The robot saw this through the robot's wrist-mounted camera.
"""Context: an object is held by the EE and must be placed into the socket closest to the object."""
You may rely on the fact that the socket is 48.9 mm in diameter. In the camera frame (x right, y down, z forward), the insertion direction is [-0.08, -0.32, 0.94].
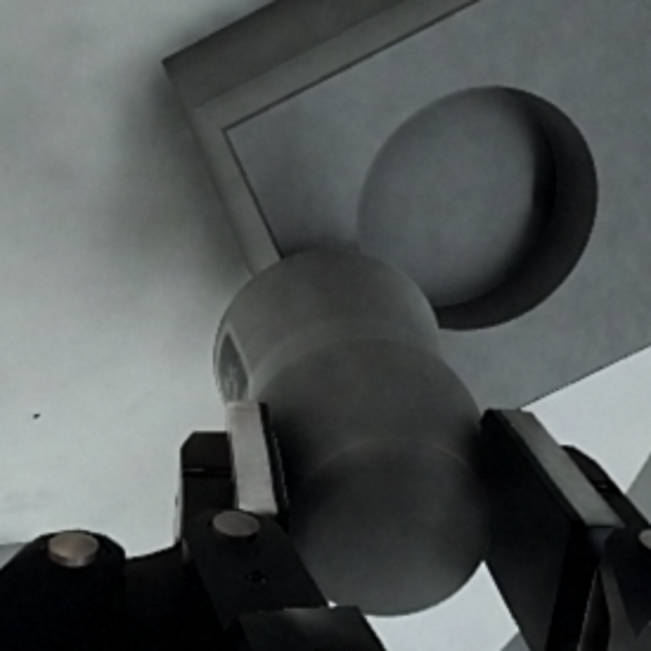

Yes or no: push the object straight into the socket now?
No. Swing the object's rear end 7 deg right and 2 deg up in the image, pivoting on its leading end. Move the object 30.1 mm right and 27.9 mm up in the image. Then slide it straight in.
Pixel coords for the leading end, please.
[325, 357]
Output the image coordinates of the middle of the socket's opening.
[477, 212]
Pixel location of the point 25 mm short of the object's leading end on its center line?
[344, 408]
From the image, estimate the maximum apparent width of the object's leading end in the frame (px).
229
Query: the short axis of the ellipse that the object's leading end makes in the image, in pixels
207
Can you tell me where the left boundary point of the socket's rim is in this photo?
[356, 214]
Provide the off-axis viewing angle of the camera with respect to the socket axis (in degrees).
26
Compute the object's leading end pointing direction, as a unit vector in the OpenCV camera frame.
[0.05, -0.35, 0.93]
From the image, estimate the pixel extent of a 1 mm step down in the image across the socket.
5.0
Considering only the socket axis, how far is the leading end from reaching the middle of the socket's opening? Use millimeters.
4.7 mm
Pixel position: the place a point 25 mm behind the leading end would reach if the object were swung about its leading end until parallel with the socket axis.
[363, 403]
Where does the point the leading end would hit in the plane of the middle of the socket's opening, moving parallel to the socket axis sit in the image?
[319, 350]
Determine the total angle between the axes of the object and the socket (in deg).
8
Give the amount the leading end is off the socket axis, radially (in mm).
41.1
